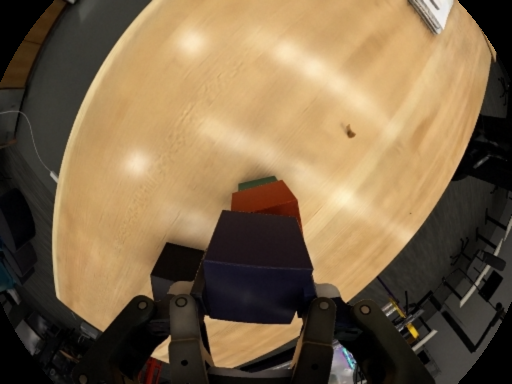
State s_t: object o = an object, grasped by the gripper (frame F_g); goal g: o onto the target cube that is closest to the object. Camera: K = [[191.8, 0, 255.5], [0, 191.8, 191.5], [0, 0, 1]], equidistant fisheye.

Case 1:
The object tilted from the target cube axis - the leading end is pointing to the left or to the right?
Right
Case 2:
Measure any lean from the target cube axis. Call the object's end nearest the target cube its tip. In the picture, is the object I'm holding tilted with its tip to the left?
No
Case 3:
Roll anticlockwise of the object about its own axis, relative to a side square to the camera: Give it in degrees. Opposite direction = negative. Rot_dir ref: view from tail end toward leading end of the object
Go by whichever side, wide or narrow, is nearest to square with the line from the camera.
-4
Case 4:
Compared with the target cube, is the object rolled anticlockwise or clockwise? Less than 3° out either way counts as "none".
Clockwise
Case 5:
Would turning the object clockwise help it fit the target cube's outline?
No.
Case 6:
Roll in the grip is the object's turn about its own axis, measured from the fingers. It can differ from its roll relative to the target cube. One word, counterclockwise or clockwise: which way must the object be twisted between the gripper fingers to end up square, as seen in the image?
counterclockwise
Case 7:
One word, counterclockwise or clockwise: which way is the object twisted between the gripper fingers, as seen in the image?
clockwise
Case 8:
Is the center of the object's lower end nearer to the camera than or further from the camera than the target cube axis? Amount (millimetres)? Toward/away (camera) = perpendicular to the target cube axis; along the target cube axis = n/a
Nearer, 3.1 mm
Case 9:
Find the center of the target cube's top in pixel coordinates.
(271, 237)
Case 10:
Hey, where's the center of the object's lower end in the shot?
(255, 243)
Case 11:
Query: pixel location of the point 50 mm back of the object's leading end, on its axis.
(253, 300)
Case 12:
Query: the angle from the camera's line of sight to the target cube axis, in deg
35°
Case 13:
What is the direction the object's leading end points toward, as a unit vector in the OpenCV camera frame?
[0.02, -0.36, 0.93]
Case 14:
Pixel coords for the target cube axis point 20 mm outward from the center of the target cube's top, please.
(275, 253)
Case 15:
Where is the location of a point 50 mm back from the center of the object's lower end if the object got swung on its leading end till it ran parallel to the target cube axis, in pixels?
(264, 298)
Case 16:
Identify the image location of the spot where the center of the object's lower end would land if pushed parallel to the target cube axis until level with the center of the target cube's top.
(254, 237)
